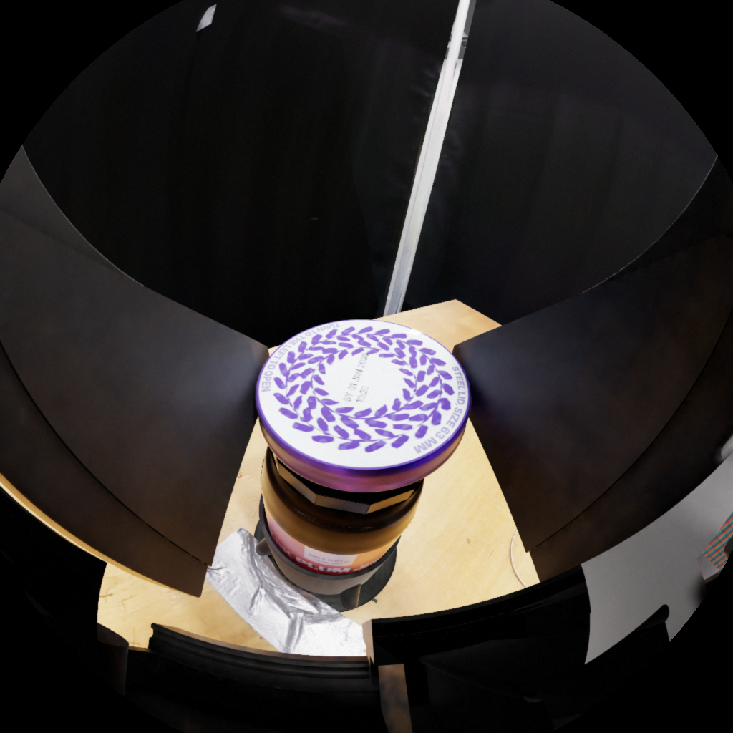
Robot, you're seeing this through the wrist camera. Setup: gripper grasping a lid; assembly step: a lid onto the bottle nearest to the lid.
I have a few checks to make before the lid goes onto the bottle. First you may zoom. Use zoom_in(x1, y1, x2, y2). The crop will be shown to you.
zoom_in(190, 250, 540, 600)
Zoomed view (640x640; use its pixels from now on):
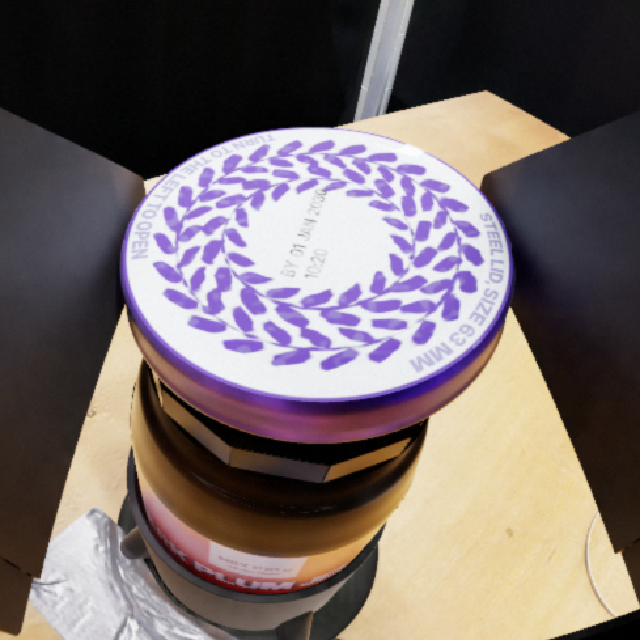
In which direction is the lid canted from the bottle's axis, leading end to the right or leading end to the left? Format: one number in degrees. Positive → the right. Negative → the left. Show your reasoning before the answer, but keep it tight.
Leading end at (317, 267)
10 mm back along its center line: (318, 224)
If it were straight, that would be at (328, 222)
The difference has a component of 9.3 px to the left
At about 6.19 px/mm, that's 9.3 / 6.19 = 1.5 mm
Its top leans asin(1.5 / 10) = 9° that way, so its leading end points to the right
Answer: 9
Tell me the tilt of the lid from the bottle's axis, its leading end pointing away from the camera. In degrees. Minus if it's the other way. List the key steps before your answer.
Leading end at (317, 267)
10 mm back along its center line: (318, 224)
If it were straight, that would be at (328, 222)
The difference has a component of 3.5 px nearer to the camera
At about 3.65 px/mm, that's 3.5 / 3.65 = 1.0 mm
Its top leans asin(1.0 / 10) = 6° that way, so its leading end points further from the camera
Answer: 6
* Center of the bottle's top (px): (302, 323)
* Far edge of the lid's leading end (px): (342, 161)
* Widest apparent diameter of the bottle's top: 305 px
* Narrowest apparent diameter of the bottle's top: 230 px
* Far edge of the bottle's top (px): (325, 232)
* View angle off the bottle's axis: 43°
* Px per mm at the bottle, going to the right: 5.2
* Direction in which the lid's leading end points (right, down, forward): [-0.03, 0.77, 0.64]
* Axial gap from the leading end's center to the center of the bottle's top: 14.9 mm
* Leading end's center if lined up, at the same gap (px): (316, 267)
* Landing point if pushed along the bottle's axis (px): (302, 323)
